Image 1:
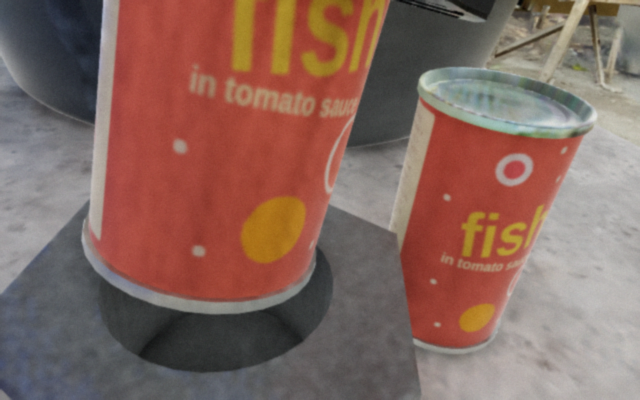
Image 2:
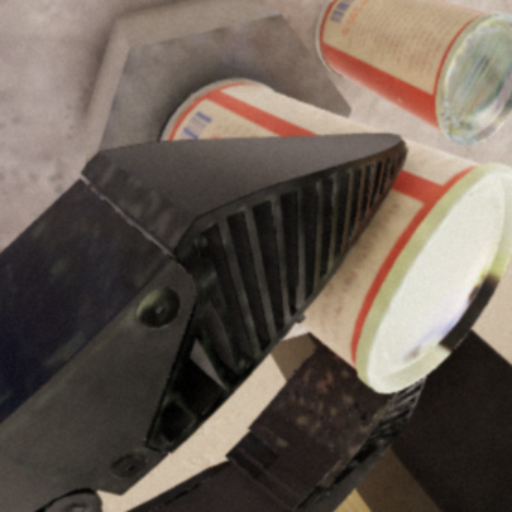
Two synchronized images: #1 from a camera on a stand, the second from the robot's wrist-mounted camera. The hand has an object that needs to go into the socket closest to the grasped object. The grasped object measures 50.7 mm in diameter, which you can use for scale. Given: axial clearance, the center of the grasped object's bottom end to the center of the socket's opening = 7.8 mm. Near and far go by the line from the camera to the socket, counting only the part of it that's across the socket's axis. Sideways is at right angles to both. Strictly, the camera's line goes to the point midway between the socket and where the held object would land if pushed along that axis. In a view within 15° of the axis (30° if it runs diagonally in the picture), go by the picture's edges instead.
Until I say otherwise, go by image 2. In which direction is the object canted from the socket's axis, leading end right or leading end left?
Left
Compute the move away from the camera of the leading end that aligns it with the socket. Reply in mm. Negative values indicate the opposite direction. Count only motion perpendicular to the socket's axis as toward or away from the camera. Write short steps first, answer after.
Image 2: leading end at (228, 152), socket at (229, 150)
Image 1: leading end at (206, 241), socket at (222, 275)
Let g be the gap along the axis, d the offset away from image 2's camera, and s the offset to the right in image 2
s ≈ -0.7 mm
In image 2 it looks 0.6 mm out along the axis: 0.55 g + 0.83 d = 0.6
In image 1 it looks 7.9 mm out along the axis: 0.74 g - 0.54 d + 0.4 s = 7.9
Solving: g = 7.8 mm, d = -4.5 mm
=> 4.5
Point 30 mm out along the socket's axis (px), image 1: (219, 162)
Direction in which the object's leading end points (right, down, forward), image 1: [-0.26, 0.88, 0.39]
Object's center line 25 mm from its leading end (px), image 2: (272, 181)
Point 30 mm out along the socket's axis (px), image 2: (262, 195)
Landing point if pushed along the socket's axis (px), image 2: (221, 142)
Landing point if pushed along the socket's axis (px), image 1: (208, 266)
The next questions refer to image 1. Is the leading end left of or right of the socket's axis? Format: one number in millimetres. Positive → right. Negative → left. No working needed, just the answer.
-3.2
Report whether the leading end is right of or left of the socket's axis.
Left
